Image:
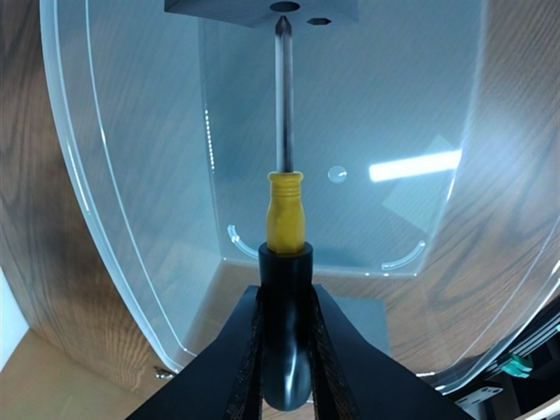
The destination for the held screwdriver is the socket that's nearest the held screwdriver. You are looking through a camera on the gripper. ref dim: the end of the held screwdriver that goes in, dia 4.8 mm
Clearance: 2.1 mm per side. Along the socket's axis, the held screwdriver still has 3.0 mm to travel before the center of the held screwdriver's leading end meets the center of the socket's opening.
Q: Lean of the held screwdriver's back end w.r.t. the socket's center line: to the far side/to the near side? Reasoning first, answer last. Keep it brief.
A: If it were straight, the held screwdriver would be seen about 69° from end-on
It's seen about 64° from end-on
Its back end leans 69 - 64 = 5° to the near side, so its leading end points to the far side
Final answer: near side

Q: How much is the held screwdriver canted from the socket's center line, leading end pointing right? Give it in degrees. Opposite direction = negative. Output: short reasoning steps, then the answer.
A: Leading end at (283, 15)
50 mm back along its center line: (285, 178)
If it were straight, that would be at (288, 175)
The difference has a component of 2.4 px left
At about 3.33 px/mm, that's 2.4 / 3.33 = 0.7 mm
Its back end leans asin(0.7 / 50) = 1° that way, so its leading end points right
Final answer: 1

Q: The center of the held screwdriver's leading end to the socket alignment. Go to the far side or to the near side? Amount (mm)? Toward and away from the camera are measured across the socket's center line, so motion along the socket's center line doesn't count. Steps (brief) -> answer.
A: Leading end at (283, 15), socket at (284, 7)
Gap along the axis ≈ 3.0 mm
Pushed straight in, it lands at (282, 7)
Its miss has a component of 0.2 px to the far side
Scale that way ≈ 1.17 px/mm
Offset = 0.2 / 1.17 = 0.2 mm
Final answer: 0.2 mm to the near side

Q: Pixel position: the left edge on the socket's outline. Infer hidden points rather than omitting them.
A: (269, 7)

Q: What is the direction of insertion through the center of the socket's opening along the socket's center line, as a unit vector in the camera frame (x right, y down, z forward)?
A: [-0.03, -0.95, -0.32]

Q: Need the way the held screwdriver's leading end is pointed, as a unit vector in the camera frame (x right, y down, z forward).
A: [-0.01, -0.97, -0.23]

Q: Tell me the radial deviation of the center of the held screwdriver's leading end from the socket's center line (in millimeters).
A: 0.6
